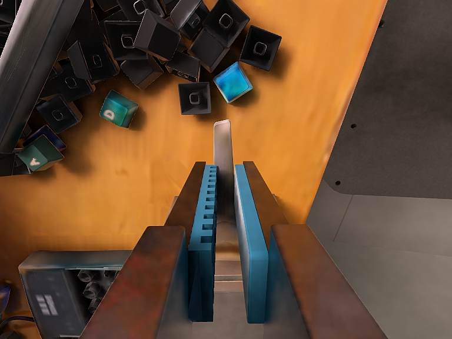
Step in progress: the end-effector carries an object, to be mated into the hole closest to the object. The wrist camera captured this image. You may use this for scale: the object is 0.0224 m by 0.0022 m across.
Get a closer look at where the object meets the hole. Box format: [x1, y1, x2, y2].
[80, 99, 320, 339]
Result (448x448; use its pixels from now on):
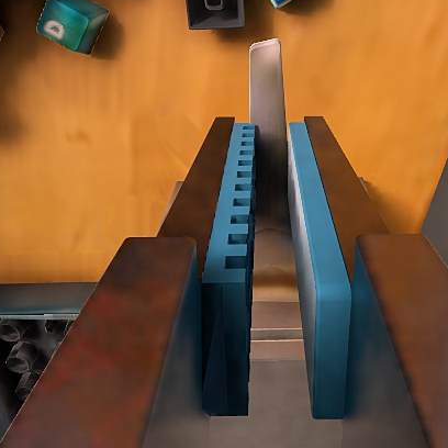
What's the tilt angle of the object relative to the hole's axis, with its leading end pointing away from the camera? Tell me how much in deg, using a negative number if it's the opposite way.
+1.3
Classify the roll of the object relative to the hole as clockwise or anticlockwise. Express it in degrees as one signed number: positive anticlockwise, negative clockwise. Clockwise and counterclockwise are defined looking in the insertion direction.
+1.2
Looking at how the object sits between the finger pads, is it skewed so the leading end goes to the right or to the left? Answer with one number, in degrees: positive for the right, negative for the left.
+0.8
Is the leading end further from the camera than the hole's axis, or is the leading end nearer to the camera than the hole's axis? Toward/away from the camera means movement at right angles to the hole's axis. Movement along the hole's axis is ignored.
Nearer
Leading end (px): [273, 300]
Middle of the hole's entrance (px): [273, 334]
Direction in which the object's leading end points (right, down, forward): [0.01, 0.90, 0.43]
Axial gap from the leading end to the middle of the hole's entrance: 12.4 mm
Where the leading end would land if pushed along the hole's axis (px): [274, 340]
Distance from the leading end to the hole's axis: 1.5 mm
